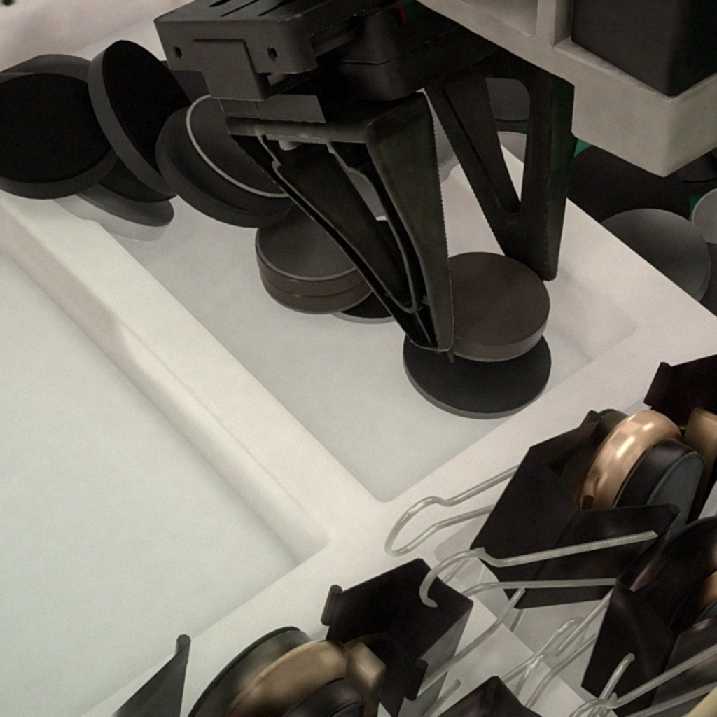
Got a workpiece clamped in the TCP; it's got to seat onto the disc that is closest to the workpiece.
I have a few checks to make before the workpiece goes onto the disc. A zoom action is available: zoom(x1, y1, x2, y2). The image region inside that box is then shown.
zoom(310, 210, 620, 520)
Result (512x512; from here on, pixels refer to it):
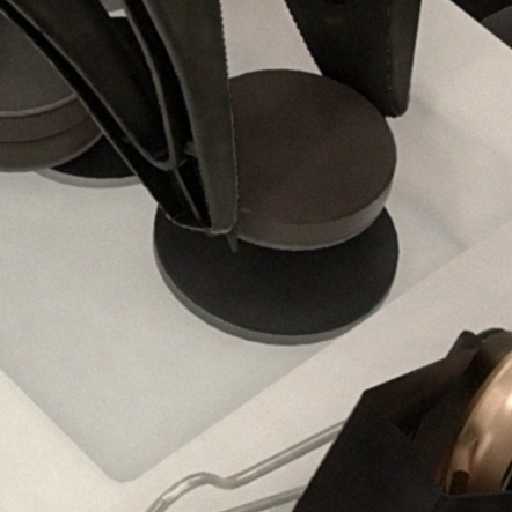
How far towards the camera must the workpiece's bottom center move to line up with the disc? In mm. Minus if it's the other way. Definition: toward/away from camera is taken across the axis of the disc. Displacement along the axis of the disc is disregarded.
0
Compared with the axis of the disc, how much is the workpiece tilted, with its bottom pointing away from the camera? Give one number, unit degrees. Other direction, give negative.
-1
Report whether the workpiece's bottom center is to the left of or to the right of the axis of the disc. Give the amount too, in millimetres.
0 mm
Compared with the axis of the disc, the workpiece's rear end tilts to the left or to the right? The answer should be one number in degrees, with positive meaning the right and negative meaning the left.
+1
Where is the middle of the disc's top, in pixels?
(275, 236)
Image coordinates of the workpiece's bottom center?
(285, 172)
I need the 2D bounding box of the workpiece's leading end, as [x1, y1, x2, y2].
[181, 98, 388, 250]
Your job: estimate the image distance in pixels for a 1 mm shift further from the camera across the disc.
4.5
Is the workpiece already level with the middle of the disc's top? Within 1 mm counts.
No
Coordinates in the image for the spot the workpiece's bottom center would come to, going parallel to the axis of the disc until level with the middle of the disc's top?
(275, 236)
